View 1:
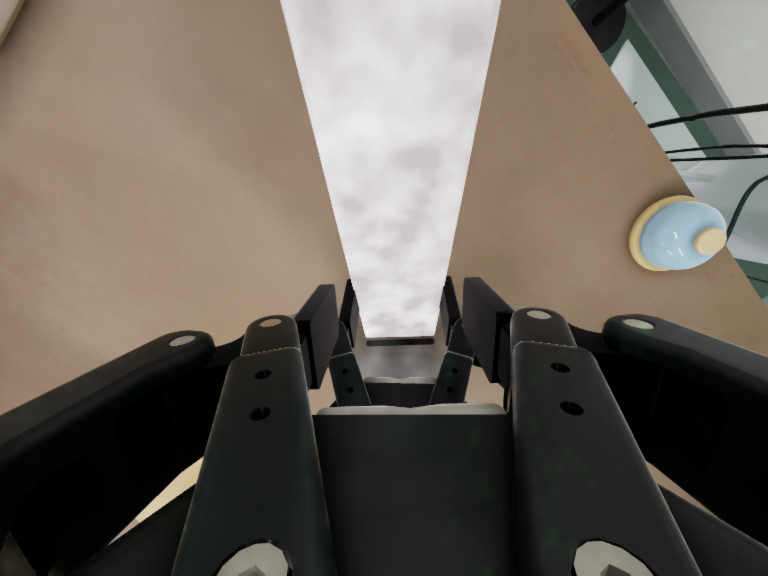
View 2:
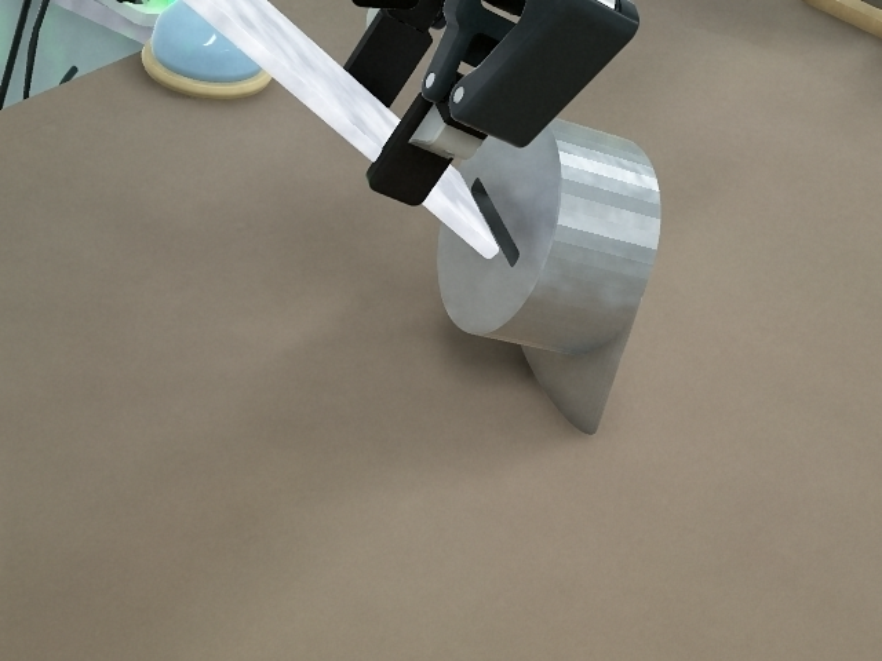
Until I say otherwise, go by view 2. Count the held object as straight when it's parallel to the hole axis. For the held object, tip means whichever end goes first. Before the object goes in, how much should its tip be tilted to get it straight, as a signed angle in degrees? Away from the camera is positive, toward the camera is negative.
-12°
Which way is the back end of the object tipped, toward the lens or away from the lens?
Toward the lens
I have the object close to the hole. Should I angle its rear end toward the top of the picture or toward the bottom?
Bottom
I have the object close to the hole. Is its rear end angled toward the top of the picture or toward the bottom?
Top
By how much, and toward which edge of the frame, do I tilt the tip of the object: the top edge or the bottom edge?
21° toward the top edge
